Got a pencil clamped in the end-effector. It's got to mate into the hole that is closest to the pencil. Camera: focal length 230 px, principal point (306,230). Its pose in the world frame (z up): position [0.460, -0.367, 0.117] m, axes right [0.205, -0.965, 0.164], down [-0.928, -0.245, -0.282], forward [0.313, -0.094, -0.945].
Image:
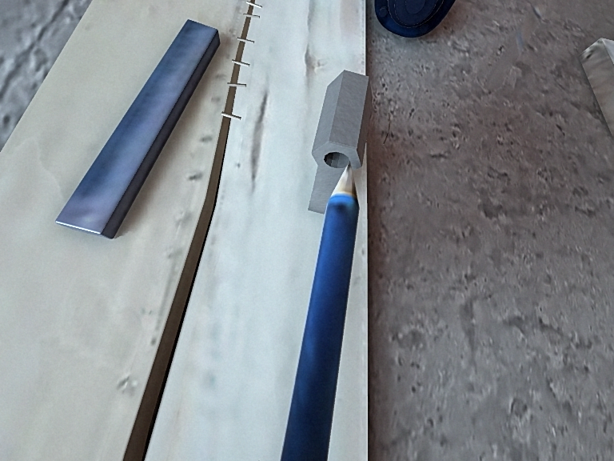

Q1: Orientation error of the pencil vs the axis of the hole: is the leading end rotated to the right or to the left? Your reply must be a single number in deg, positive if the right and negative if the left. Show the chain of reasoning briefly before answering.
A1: Leading end at (350,160)
50 mm back along its center line: (320,349)
If it were straight, that would be at (317,347)
The difference has a component of 3.5 px to the right
At about 4.59 px/mm, that's 3.5 / 4.59 = 0.8 mm
Its rear end leans asin(0.8 / 50) = 1° that way, so its leading end points to the left
=> -1

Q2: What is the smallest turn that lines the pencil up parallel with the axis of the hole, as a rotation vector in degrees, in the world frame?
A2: [0, -2, -1]

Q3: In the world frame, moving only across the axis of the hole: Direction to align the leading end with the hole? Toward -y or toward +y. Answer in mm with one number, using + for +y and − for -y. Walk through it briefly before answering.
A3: Move to the right ≈ -3.9 mm, along [0.00, -0.98, 0.20]
Move away from the viewer ≈ 2.9 mm, along [0.00, -0.20, -0.98]
y: -3.9 × -0.98 + 2.9 × -0.2 = 3.2 mm
=> 3.2

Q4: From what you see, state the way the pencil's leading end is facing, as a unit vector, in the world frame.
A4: [1.00, 0.01, -0.03]

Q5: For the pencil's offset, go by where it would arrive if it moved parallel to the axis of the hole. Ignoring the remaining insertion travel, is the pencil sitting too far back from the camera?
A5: No.

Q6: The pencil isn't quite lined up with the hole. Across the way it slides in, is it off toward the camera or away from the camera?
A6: toward

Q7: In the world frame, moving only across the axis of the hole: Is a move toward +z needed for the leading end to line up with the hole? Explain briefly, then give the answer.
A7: Move to the right ≈ -3.9 mm, along [0.00, -0.98, 0.20]
Move away from the viewer ≈ 2.9 mm, along [0.00, -0.20, -0.98]
z: -3.9 × 0.2 + 2.9 × -0.98 = -3.6 mm
=> no

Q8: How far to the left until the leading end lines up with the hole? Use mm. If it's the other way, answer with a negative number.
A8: 3.9

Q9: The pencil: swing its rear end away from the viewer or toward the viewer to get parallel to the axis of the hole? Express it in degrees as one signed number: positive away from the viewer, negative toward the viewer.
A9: 1
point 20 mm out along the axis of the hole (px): (324,220)
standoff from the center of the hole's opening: 1.4 mm
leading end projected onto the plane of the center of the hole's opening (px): (350,156)
